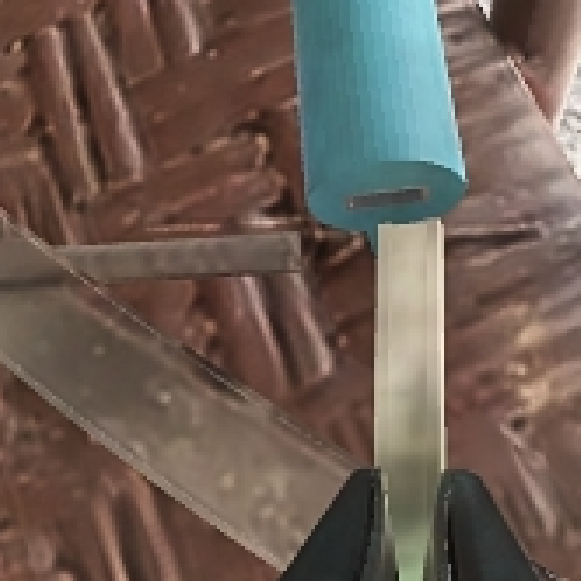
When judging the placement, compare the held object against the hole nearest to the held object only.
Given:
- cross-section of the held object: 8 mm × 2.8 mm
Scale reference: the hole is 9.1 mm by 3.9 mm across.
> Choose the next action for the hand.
Swing the held object's tail end 7° to the right, pivoting on its leading end. Roll it 13° clockwise, as seen from its tail end. Shift the held object 3 mm to the left and 2 mm toward the viewer. Then slide it straight in.
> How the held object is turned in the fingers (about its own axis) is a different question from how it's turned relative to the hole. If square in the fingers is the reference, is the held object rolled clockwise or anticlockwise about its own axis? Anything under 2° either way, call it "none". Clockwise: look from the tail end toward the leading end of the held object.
Anticlockwise
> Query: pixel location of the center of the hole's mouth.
[387, 198]
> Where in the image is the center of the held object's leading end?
[410, 225]
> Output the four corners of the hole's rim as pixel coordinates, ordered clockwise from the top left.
[351, 196], [422, 187], [422, 200], [353, 209]
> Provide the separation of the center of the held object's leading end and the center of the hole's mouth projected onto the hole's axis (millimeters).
3 mm
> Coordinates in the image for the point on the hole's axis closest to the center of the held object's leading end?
[390, 220]
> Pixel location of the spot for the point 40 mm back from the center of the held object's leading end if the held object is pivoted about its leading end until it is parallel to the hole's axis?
[454, 533]
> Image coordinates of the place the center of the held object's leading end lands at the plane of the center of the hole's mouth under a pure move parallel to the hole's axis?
[407, 203]
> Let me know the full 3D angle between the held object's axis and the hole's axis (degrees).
7°
